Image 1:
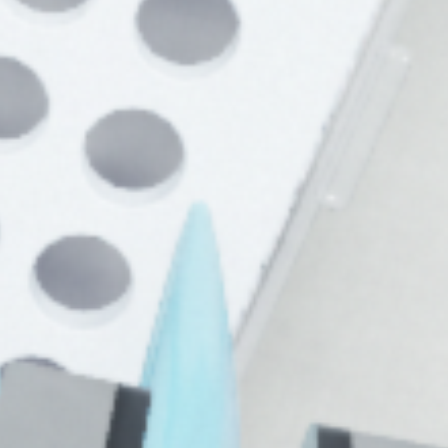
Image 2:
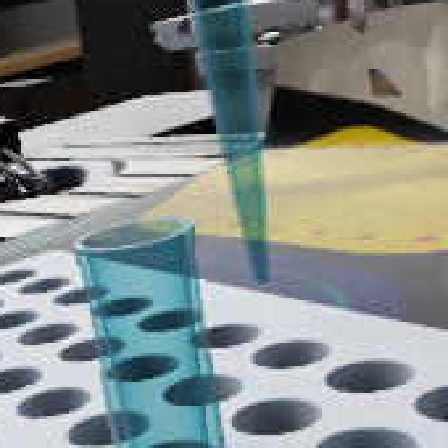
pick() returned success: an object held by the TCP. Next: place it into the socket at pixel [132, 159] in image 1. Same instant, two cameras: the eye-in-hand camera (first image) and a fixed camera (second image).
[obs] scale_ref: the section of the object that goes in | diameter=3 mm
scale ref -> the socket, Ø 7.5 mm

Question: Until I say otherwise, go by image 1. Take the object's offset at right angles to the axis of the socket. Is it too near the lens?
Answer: No

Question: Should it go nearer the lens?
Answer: Yes

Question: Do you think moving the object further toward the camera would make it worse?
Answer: No

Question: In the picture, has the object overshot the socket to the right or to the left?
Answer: It has overshot to the right.

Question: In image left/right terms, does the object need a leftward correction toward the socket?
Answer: Yes
